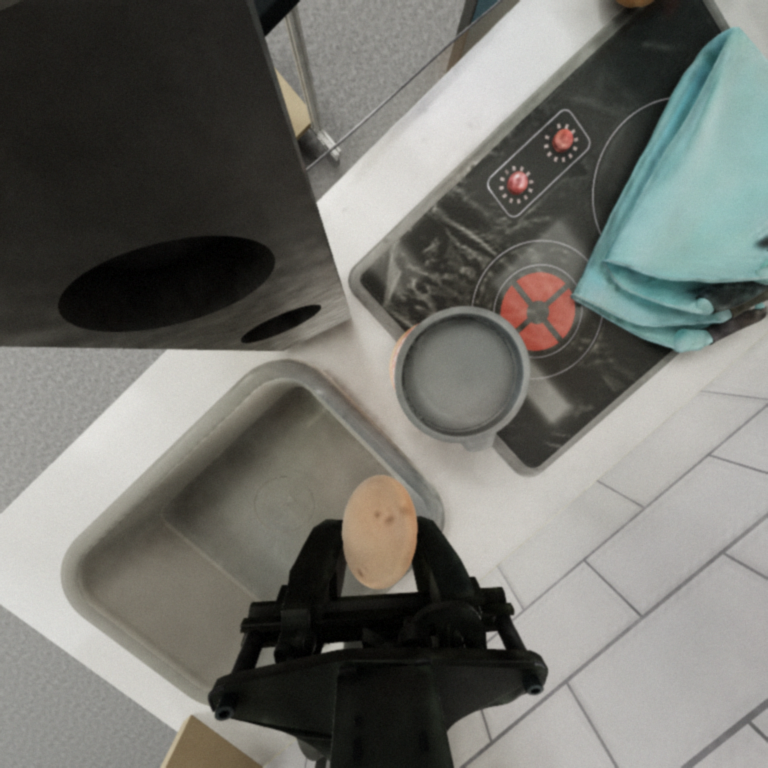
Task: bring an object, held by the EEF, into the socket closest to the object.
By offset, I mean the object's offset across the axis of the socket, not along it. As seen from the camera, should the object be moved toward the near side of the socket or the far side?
near

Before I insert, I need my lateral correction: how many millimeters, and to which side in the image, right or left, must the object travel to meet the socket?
6.9 mm, left

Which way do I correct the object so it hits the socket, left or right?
left

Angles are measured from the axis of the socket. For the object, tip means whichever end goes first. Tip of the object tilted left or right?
Right
